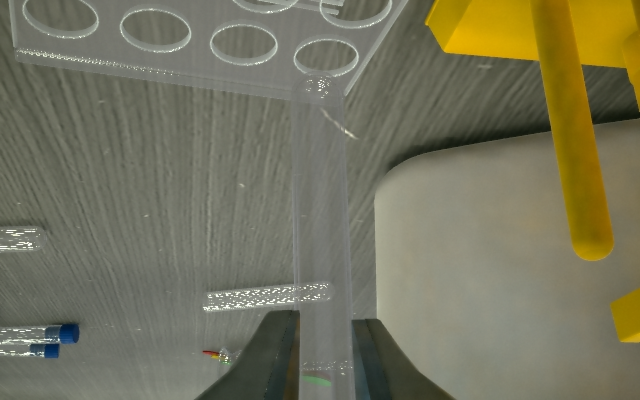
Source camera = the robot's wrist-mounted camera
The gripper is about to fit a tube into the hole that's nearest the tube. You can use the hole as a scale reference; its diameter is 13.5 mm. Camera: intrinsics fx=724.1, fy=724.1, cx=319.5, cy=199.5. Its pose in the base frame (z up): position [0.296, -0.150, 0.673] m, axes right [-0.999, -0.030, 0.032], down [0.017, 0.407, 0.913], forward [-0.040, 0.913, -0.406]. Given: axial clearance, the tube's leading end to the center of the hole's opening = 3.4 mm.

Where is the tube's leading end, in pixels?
(316, 72)

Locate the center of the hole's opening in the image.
(326, 59)

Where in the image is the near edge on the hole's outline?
(325, 40)

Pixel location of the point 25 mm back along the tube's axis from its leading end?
(319, 182)

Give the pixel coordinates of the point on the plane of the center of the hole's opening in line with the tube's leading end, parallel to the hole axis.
(315, 60)

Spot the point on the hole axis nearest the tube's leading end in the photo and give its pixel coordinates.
(326, 72)

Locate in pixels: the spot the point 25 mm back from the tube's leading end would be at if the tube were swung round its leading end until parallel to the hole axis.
(319, 174)

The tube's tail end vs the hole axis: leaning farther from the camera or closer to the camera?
farther

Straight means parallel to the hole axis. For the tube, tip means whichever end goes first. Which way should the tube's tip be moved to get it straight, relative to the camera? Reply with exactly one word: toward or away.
away

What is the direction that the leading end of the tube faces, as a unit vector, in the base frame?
[0.00, -0.18, -0.98]

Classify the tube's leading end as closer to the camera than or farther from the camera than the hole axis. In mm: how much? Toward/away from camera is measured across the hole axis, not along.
0.1 mm farther

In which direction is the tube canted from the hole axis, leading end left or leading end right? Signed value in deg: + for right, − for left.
0.4

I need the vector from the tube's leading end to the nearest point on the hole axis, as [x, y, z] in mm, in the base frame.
[-2.3, -0.2, 0.0]

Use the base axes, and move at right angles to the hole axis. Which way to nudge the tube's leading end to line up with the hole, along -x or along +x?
-x

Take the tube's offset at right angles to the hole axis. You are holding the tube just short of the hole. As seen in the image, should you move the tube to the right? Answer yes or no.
Yes

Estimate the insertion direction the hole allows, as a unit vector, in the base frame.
[0.00, 0.00, -1.00]
